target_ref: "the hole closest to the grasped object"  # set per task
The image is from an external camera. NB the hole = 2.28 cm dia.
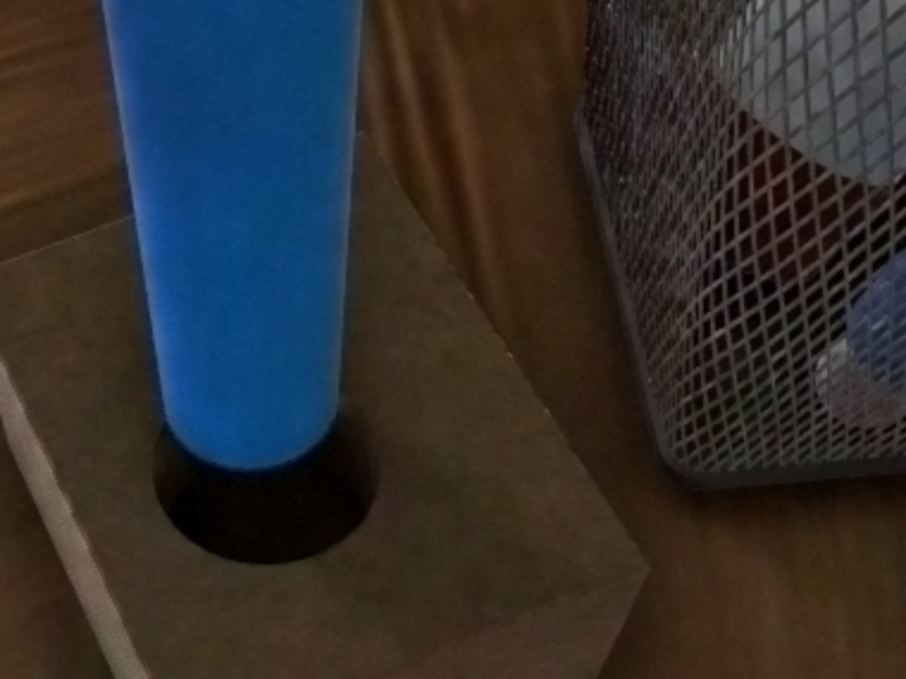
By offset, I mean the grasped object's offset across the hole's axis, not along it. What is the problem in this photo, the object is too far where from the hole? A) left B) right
A

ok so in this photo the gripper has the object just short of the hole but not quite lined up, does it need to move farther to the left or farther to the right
farther to the right

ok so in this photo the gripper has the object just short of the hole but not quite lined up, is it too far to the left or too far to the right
too far to the left

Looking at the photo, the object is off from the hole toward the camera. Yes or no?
No
